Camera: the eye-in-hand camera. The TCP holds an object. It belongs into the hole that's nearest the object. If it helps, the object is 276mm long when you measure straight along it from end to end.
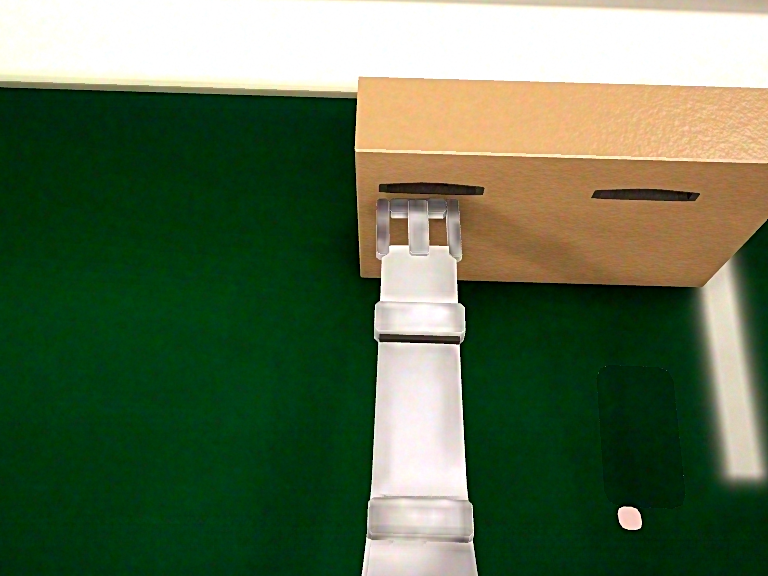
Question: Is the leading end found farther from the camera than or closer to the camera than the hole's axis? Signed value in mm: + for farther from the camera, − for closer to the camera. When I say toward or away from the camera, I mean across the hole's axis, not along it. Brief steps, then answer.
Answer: Leading end at (418, 198), hole at (431, 188)
Gap along the axis ≈ 1.8 mm
Pushed straight in, it lands at (418, 192)
Its miss has a component of 4.1 px farther from the camera
Scale that way ≈ 2.01 px/mm
Offset = 4.1 / 2.01 = 2.0 mm
So: +2.0
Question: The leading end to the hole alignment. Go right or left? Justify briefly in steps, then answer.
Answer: Leading end at (418, 198), hole at (431, 188)
Gap along the axis ≈ 1.8 mm
Pushed straight in, it lands at (418, 192)
Its miss has a component of 13.2 px left
Scale that way ≈ 4.01 px/mm
Offset = 13.2 / 4.01 = 3.3 mm
So: right
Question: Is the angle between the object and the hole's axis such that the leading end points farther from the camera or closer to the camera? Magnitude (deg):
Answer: 10° farther
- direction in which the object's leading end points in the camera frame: [0.04, -0.84, 0.55]
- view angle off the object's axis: 50°
